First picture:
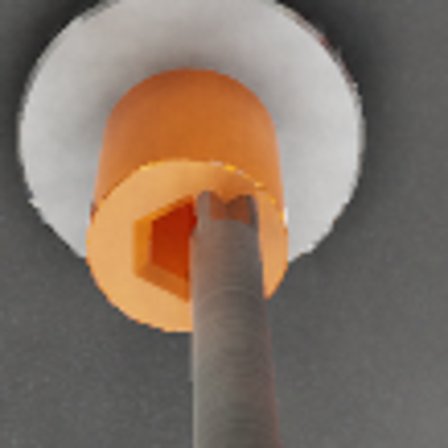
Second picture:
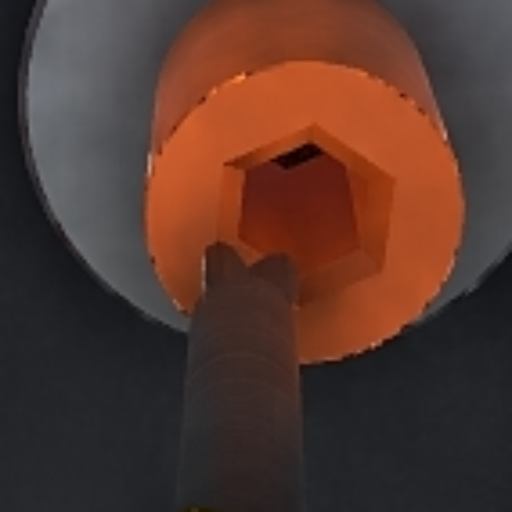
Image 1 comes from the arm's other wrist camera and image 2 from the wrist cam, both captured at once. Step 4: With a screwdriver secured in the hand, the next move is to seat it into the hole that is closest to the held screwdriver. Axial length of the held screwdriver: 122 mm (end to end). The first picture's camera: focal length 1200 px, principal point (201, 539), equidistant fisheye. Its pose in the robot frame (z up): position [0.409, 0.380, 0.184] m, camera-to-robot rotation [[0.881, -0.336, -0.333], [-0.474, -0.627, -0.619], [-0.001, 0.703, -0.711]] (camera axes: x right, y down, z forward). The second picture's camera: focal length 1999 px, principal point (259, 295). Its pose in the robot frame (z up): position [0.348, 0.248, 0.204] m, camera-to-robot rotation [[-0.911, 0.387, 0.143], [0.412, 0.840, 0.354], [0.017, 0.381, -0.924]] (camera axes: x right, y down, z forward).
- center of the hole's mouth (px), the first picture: (187, 249)
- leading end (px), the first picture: (223, 211)
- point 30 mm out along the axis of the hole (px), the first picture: (185, 381)
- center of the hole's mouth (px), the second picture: (304, 218)
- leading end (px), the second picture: (244, 281)
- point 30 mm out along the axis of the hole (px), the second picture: (319, 359)
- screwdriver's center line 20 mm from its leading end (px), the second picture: (242, 376)
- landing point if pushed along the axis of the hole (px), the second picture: (244, 280)
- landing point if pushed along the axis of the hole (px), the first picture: (223, 210)

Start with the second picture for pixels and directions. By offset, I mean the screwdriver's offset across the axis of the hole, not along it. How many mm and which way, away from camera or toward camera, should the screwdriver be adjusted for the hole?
5.5 mm toward the camera.

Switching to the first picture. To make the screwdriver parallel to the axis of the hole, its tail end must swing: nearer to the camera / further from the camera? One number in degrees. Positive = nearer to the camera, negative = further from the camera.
0.0

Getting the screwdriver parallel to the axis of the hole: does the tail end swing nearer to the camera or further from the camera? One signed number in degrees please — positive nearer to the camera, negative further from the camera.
0.0
